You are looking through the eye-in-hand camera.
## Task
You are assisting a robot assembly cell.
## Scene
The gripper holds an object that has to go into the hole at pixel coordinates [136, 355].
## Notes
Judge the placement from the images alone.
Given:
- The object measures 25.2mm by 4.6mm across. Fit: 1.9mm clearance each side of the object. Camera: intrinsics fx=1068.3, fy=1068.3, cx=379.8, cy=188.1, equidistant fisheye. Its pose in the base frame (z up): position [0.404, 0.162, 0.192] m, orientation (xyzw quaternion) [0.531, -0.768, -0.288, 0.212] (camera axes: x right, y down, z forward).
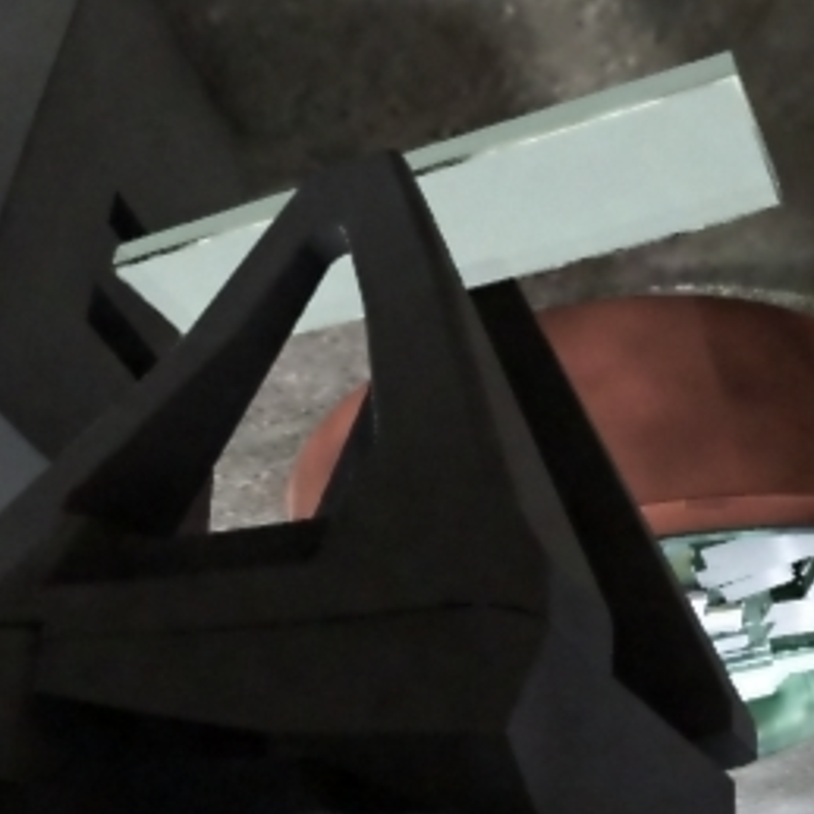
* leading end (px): [162, 302]
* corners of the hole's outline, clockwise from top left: [94, 279], [180, 386], [175, 425], [85, 320]
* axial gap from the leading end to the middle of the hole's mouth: 5.7 mm
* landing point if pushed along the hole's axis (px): [132, 310]
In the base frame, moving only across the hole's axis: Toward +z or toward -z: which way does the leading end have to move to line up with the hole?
+z
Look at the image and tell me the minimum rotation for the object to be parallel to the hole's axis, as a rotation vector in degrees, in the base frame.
[8, 0, -8]
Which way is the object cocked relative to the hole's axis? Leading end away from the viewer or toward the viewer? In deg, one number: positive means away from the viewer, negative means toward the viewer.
+11.9
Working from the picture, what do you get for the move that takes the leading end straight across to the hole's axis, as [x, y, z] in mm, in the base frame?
[-3.3, 0.0, 6.9]
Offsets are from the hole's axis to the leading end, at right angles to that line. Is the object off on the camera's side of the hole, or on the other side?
the other side
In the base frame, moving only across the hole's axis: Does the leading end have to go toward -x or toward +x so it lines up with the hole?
-x
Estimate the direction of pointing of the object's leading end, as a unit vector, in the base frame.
[-0.15, 0.98, -0.14]
